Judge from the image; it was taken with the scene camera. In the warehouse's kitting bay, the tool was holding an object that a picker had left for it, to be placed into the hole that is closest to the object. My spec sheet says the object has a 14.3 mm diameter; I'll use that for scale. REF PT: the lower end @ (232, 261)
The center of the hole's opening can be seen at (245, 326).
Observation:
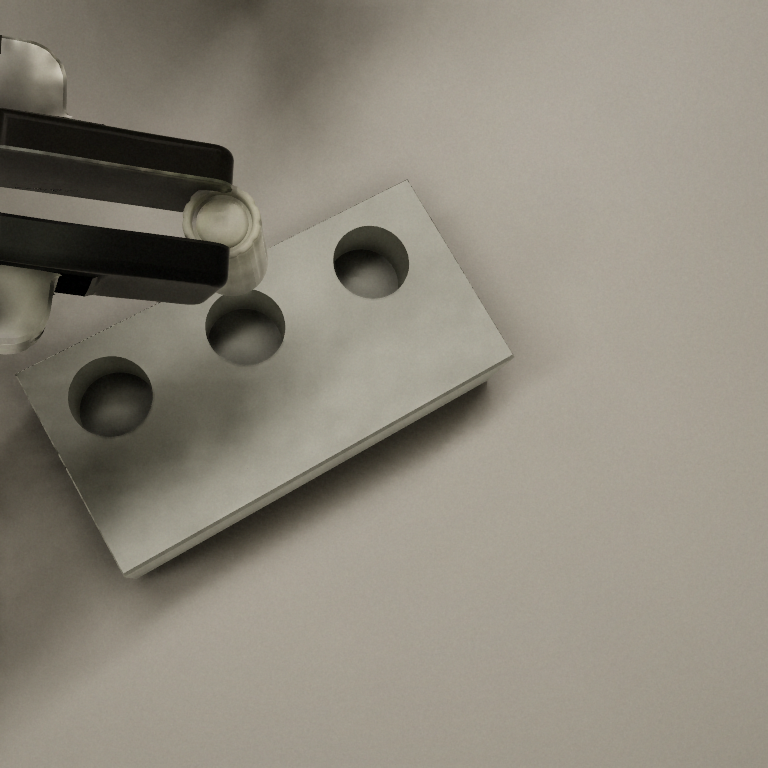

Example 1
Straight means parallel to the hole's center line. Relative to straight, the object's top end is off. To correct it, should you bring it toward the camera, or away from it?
away

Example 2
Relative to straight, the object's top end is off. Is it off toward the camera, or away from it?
toward

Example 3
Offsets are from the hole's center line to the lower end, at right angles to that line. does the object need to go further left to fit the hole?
no

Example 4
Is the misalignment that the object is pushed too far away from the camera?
Yes

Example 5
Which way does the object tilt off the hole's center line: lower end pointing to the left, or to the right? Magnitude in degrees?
Right, 3.3 degrees

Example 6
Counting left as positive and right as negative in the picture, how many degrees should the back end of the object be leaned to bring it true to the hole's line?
-3.3°

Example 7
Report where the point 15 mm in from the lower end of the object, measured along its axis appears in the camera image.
(226, 240)

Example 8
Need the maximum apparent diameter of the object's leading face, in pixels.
73 px

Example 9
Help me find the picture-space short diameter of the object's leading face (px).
70 px

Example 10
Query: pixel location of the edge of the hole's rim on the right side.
(285, 327)

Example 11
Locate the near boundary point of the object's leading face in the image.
(231, 296)

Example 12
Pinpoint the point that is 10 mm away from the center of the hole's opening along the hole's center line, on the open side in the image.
(245, 314)

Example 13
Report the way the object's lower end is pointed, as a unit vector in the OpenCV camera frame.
[-0.09, 0.12, 0.99]

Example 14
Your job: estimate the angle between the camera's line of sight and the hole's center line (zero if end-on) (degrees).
15.4 degrees

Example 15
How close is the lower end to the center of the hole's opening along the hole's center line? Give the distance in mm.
35.8 mm

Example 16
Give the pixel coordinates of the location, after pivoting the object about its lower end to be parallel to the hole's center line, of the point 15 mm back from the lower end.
(231, 233)
